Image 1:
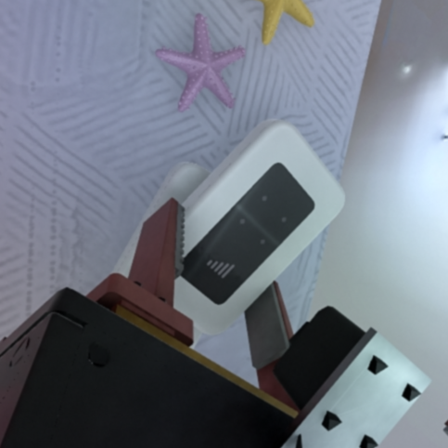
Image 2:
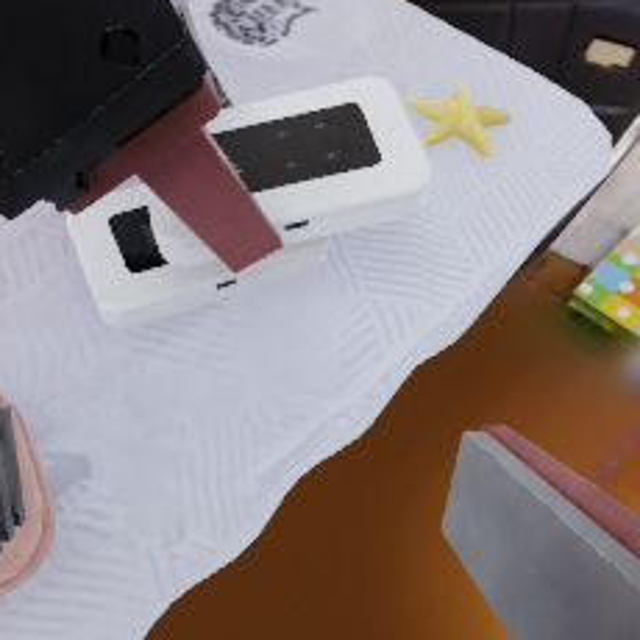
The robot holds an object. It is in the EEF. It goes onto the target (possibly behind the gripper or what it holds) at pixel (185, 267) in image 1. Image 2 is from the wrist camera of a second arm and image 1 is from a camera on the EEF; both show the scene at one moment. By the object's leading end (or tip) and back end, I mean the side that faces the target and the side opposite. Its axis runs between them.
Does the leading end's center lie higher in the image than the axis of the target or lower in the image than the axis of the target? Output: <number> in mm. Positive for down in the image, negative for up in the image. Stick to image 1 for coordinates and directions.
-23
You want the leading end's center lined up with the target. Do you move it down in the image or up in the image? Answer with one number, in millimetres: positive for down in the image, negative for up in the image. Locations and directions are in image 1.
+23
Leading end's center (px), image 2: [278, 184]
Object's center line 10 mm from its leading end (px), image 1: [244, 233]
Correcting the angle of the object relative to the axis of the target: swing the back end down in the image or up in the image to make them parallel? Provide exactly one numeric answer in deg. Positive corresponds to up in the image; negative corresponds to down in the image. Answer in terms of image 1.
+6.1
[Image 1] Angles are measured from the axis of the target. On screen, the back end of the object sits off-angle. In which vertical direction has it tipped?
Down
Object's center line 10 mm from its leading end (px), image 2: [278, 162]
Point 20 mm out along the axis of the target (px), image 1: [199, 281]
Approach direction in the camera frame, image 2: [-0.01, 0.41, 0.91]
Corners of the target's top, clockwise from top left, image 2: [61, 204], [277, 144], [338, 237], [101, 314]
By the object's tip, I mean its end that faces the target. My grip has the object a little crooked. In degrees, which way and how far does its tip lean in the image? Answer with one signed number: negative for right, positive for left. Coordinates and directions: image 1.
-3.6°
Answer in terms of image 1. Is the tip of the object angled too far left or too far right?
Too far right
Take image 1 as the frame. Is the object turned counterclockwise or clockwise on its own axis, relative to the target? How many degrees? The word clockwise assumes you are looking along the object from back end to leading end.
Clockwise, 12.2°
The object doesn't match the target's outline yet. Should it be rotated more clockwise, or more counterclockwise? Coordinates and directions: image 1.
It should be rotated more counterclockwise.
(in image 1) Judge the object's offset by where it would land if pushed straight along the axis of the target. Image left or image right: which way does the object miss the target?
Image right
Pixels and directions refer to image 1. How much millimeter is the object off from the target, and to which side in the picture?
22 mm to the right
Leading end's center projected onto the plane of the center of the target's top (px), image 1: [226, 221]
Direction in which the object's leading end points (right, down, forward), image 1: [-0.30, -0.30, 0.91]
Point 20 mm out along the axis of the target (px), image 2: [194, 177]
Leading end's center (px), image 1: [236, 226]
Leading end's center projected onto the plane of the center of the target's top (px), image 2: [275, 211]
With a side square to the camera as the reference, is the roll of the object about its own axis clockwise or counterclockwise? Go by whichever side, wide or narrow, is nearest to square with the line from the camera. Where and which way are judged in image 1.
Clockwise
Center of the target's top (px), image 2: [197, 221]
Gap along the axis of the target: 12 mm
